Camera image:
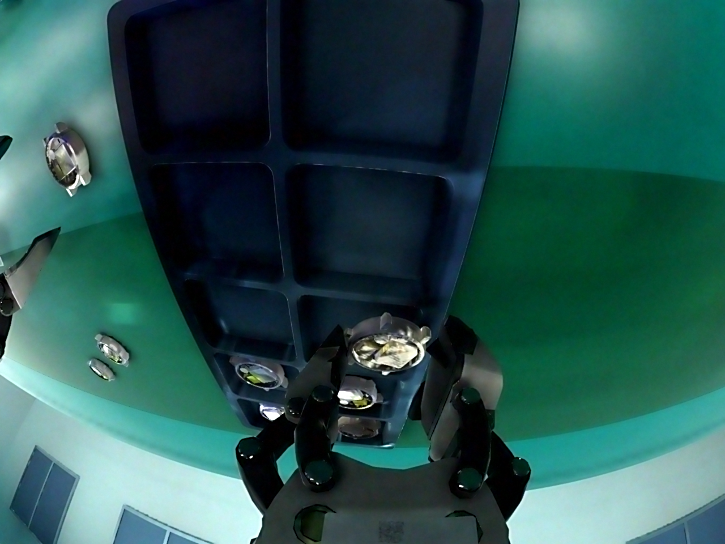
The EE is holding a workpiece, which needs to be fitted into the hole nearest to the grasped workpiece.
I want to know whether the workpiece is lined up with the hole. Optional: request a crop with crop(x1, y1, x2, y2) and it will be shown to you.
crop(220, 130, 630, 540)
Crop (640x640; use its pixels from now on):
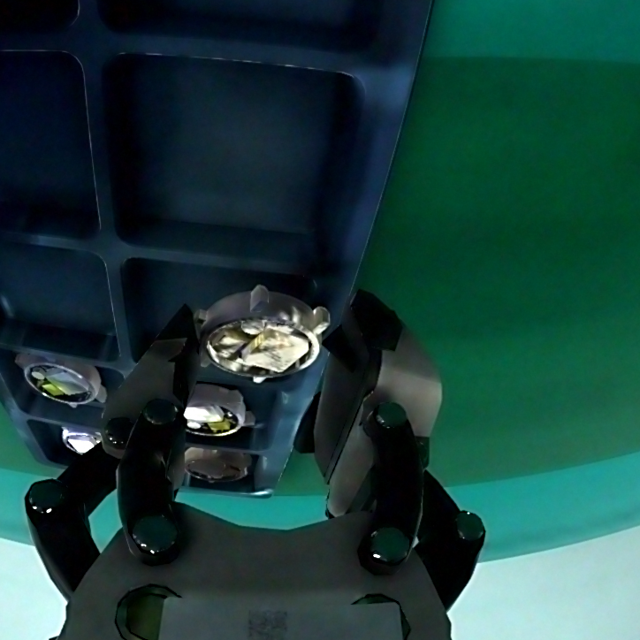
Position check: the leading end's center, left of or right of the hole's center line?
Right
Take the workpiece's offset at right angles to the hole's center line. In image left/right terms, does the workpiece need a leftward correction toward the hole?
Yes
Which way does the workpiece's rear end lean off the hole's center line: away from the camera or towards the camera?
Away
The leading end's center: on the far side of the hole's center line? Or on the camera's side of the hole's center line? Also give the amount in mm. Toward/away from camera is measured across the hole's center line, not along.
17.8 mm to the camera's side
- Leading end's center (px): (261, 323)
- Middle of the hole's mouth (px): (214, 329)
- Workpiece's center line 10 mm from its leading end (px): (260, 350)
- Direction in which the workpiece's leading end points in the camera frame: [0.08, -0.70, 0.71]
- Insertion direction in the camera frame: [0.10, -0.63, 0.77]
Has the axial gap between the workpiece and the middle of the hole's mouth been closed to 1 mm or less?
No
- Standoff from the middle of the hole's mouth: 9.8 mm
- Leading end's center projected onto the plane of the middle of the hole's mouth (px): (262, 300)
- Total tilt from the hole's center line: 5 degrees
